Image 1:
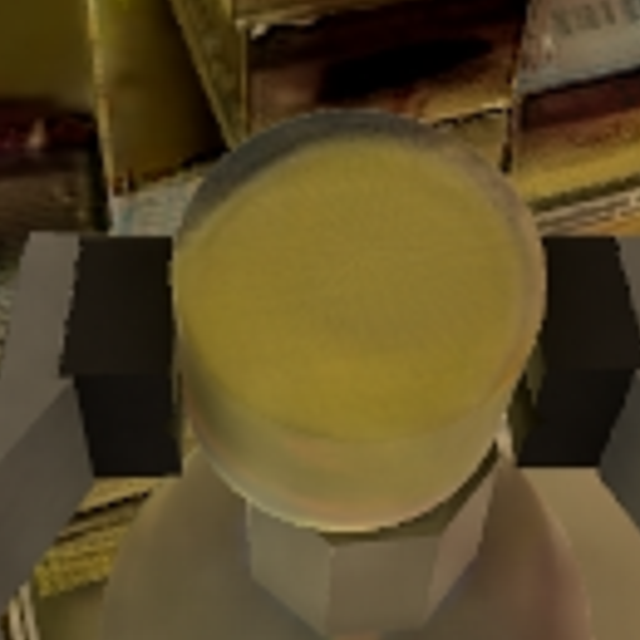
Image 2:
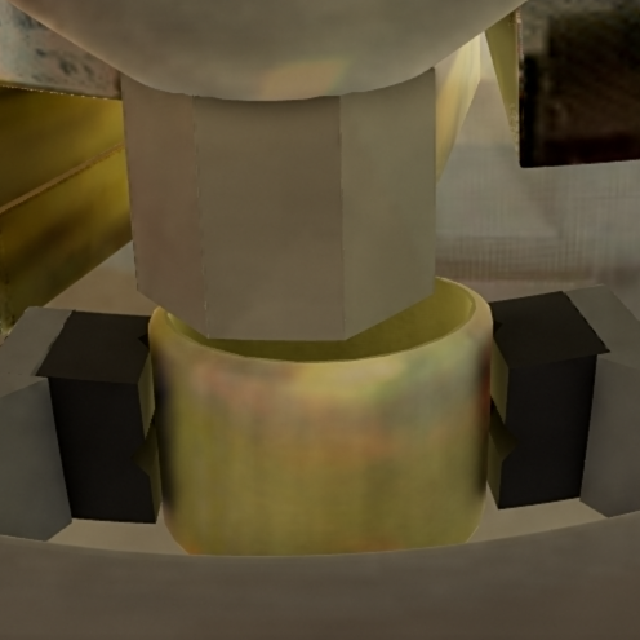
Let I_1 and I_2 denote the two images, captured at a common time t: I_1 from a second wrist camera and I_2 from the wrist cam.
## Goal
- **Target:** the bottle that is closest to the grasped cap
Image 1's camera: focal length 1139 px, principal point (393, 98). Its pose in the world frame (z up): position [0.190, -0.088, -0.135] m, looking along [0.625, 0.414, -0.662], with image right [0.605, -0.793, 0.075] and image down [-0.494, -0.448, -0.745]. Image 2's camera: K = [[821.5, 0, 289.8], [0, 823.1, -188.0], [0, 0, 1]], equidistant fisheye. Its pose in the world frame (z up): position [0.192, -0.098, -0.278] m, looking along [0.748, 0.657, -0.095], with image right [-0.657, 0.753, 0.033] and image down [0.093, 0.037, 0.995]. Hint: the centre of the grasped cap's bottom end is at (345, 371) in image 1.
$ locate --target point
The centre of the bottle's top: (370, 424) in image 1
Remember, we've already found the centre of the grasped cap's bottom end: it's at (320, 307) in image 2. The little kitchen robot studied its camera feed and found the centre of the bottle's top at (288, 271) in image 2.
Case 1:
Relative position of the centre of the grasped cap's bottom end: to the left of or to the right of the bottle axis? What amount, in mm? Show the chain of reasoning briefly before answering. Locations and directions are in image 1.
Leading end at (345, 371), bottle at (370, 424)
Gap along the axis ≈ 5.7 mm
Pushed straight on, it lands at (342, 402)
Its miss has a component of 29.6 px to the left
Scale that way ≈ 9.26 px/mm
Offset = 29.6 / 9.26 = 3.2 mm
Final answer: 3.2 mm left
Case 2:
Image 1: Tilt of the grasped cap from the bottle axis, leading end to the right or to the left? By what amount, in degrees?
2° left
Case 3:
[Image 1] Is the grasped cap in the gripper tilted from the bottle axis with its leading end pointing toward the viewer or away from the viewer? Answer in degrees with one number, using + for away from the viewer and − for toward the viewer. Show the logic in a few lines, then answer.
If it were straight, the grasped cap would be seen about 35° from end-on
It's seen about 24° from end-on
Its tail end leans 35 - 24 = 11° toward the viewer, so its leading end points away from the viewer
Final answer: 11
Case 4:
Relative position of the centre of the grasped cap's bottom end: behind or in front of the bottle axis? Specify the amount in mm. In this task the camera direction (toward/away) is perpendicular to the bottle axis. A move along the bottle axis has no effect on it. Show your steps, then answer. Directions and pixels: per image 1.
Image 1: leading end at (345, 371), bottle at (370, 424)
Image 2: leading end at (320, 307), bottle at (288, 271)
Let g be the gap along the axis, d the offset away from image 1's camera, and s the offset to the right in image 1
s ≈ -3.2 mm
In image 1 it looks 5.0 mm out along the axis: 0.54 g + 0.84 d + 0.02 s = 5.0
In image 2 it looks 3.9 mm out along the axis: 0.9 g - 0.44 d + 0.05 s = 3.9
Solving: g = 5.7 mm, d = 2.4 mm
Final answer: 2.4 mm behind
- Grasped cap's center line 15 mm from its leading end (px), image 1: (354, 305)
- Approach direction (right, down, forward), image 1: [-0.08, 0.75, 0.66]
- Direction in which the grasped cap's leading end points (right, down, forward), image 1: [-0.09, 0.61, 0.79]
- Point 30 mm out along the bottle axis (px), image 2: (298, 499)
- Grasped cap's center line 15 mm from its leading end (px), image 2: (323, 435)
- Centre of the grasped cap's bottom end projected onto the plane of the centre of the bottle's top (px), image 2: (318, 258)
